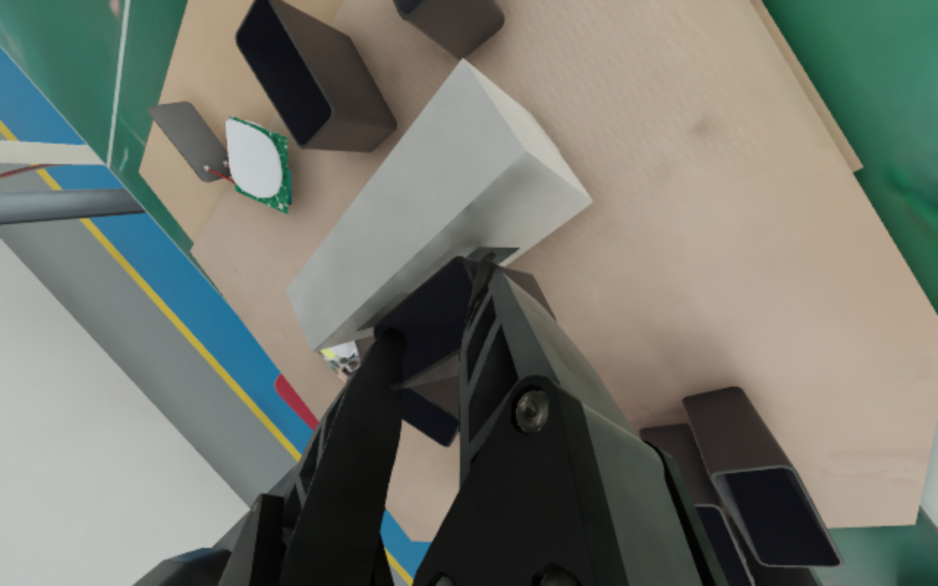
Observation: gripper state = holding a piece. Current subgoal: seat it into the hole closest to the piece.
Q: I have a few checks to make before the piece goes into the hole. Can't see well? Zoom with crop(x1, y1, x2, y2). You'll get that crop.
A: crop(310, 150, 630, 470)
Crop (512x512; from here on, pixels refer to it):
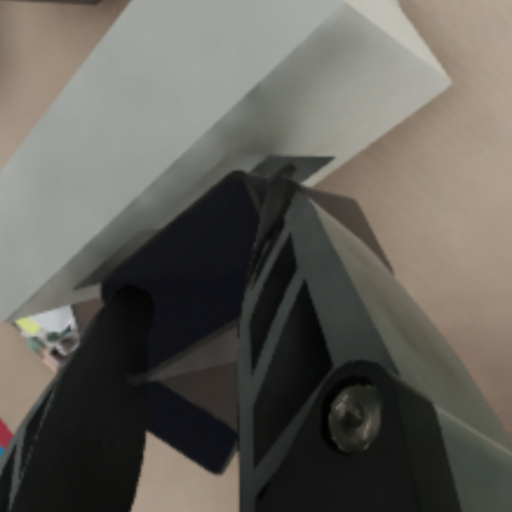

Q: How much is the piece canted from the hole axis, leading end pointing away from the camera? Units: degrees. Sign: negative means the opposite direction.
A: 9

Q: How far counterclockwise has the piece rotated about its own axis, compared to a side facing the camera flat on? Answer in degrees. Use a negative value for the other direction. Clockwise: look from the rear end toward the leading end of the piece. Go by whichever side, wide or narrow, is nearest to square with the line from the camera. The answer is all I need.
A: 36

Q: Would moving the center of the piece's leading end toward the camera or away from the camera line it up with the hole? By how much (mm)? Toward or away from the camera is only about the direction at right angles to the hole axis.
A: Can't tell exactly from this view: probably between 5 mm toward and 6 mm away. I'd look again from closer, or from another side.

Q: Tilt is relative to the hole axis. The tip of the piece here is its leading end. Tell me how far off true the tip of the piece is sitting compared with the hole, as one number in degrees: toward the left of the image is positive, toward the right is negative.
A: -7°

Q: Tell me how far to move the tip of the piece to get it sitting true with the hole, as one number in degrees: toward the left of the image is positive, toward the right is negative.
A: 7°

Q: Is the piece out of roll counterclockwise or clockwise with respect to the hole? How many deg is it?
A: 0°

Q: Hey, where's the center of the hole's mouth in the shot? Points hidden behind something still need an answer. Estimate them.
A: (211, 220)

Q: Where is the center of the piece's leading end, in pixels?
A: (229, 235)

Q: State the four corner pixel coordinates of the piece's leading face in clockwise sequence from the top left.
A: (98, 281), (238, 164), (350, 192), (225, 277)

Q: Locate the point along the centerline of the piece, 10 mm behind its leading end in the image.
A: (243, 267)

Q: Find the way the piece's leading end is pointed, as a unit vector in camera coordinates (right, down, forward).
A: [-0.37, -0.86, 0.35]

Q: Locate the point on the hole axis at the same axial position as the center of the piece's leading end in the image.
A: (222, 239)

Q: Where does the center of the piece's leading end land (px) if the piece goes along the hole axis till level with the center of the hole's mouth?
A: (219, 216)
